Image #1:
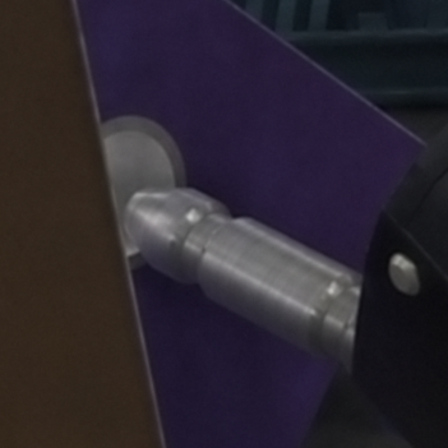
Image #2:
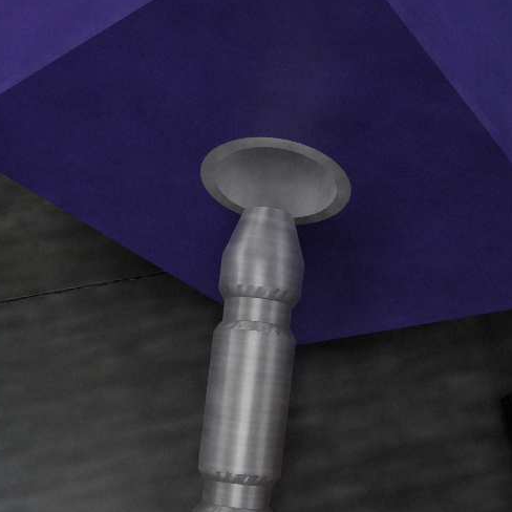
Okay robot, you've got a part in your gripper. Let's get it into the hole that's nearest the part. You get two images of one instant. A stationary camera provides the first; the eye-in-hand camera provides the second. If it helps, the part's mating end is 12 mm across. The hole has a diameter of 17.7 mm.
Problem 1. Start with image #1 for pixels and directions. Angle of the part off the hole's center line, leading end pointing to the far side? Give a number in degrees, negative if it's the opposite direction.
-10

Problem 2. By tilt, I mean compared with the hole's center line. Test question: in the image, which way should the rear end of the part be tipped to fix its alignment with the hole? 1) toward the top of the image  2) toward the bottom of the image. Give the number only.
1

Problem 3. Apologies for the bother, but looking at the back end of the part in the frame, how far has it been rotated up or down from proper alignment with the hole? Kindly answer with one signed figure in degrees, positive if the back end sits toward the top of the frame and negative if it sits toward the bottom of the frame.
-11°

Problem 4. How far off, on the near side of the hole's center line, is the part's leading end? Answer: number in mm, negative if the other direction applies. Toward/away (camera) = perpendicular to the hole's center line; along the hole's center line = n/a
-0.7

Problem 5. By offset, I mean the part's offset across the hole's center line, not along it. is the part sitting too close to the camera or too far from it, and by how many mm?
too far from the camera, 0.7 mm

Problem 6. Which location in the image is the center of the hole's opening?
(124, 194)

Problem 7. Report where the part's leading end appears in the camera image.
(141, 211)

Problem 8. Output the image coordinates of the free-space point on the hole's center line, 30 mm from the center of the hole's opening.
(265, 226)

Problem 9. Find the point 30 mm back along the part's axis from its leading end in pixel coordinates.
(295, 293)

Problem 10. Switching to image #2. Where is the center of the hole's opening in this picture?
(275, 184)

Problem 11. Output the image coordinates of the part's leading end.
(268, 212)

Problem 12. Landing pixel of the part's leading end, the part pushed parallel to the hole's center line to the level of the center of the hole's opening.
(272, 191)

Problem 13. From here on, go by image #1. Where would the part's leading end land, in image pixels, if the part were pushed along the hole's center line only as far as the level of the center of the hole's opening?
(125, 207)
